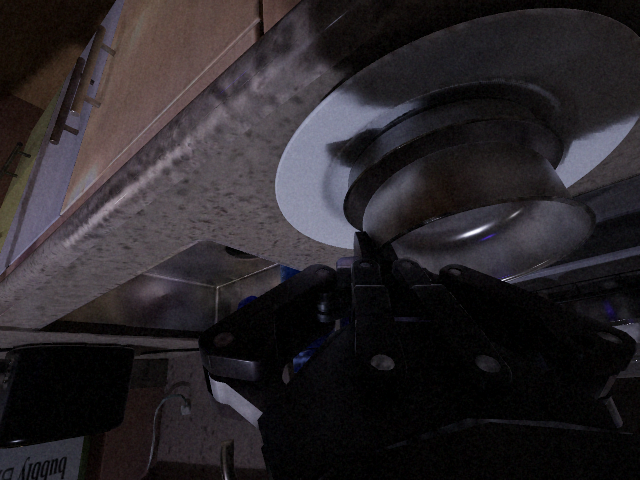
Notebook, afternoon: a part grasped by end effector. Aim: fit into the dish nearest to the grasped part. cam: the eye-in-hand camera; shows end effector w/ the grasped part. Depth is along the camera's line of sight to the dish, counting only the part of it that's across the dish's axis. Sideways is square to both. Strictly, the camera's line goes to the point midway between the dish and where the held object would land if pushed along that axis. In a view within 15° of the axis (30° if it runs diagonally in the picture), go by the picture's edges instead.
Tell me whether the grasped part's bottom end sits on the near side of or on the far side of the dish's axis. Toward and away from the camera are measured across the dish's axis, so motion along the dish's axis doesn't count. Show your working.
Leading end at (445, 198), dish at (442, 196)
Gap along the axis ≈ 11.1 mm
Pushed straight in, it lands at (440, 183)
Its miss has a component of 12.5 px to the near side
Scale that way ≈ 0.75 px/mm
Offset = 12.5 / 0.75 = 16.7 mm
So: near side
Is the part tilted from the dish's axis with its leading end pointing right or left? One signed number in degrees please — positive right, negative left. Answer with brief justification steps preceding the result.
Leading end at (445, 198)
30 mm back along its center line: (460, 242)
If it were straight, that would be at (459, 243)
The difference has a component of 0.9 px right
At about 1.96 px/mm, that's 0.9 / 1.96 = 0.5 mm
Its tail end leans asin(0.5 / 30) = 1° that way, so its leading end points left
So: -1
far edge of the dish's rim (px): (453, 230)
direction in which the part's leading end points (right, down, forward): [-0.07, -0.87, 0.50]
